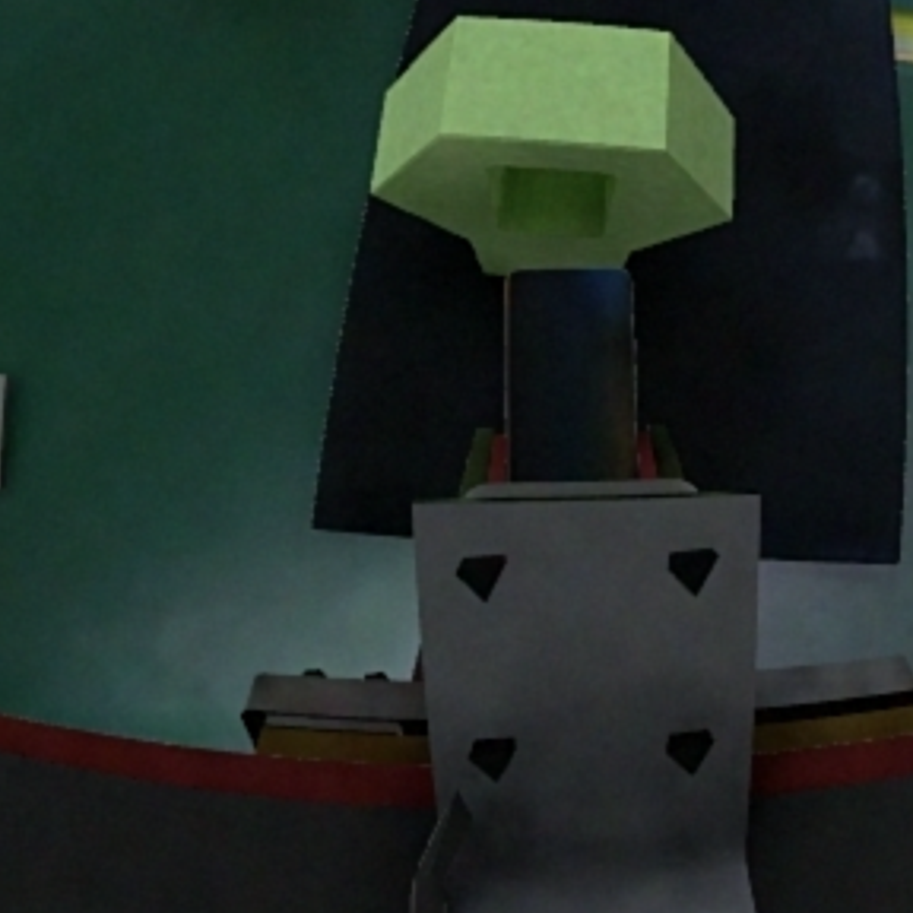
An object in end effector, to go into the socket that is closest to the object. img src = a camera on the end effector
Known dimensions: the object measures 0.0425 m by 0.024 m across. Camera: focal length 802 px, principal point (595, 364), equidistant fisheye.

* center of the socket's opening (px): (550, 205)
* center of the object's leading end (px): (567, 288)
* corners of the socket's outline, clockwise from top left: (484, 164), (618, 174), (602, 238), (497, 230)
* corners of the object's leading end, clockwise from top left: (506, 265), (630, 263), (615, 307), (517, 308)
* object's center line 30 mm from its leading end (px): (570, 431)
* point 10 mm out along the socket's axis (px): (547, 249)
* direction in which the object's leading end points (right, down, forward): [-0.02, -0.99, 0.12]
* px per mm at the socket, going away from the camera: 1.5
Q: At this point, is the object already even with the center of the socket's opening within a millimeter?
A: no
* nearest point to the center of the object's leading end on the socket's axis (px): (544, 286)
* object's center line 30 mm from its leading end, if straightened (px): (557, 431)
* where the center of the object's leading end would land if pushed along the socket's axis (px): (573, 207)
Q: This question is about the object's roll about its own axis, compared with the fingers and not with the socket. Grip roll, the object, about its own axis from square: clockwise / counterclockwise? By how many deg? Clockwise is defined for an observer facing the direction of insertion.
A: 0°
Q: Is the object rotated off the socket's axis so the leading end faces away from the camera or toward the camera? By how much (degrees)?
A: 0°
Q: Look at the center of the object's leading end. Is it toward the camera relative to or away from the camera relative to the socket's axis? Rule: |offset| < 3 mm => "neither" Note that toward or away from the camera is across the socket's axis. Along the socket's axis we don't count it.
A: neither
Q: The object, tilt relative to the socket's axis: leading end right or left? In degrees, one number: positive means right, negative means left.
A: -5
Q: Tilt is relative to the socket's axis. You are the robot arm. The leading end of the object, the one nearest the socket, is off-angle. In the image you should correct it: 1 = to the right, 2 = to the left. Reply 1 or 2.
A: 1
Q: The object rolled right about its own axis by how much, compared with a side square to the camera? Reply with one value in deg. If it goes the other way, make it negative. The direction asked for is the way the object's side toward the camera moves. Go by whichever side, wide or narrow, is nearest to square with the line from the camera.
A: 1
